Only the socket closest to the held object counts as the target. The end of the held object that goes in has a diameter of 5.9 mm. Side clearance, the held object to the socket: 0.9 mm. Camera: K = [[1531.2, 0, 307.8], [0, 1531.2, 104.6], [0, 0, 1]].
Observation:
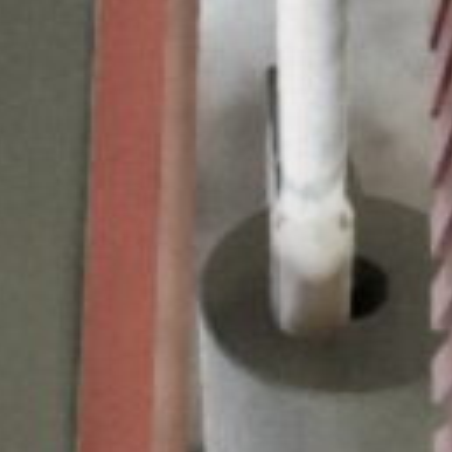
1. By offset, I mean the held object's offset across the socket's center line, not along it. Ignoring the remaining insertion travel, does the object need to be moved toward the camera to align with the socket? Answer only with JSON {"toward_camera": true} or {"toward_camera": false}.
{"toward_camera": false}
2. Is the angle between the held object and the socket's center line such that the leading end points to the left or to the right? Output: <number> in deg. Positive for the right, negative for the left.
-0.1
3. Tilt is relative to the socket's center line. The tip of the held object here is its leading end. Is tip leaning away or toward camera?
away
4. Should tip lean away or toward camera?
toward
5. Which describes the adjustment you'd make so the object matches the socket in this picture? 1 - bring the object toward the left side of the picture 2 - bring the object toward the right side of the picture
2
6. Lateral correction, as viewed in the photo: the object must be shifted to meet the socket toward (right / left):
Right
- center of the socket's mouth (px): (343, 286)
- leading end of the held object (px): (311, 309)
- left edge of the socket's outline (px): (295, 285)
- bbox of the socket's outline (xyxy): [295, 254, 391, 319]
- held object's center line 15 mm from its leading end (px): (312, 177)
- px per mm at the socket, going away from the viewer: 8.7
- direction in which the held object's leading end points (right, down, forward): [0.00, 0.72, 0.70]
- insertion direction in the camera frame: [-0.01, 0.80, 0.60]
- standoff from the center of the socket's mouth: 2 mm
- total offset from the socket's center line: 5 mm
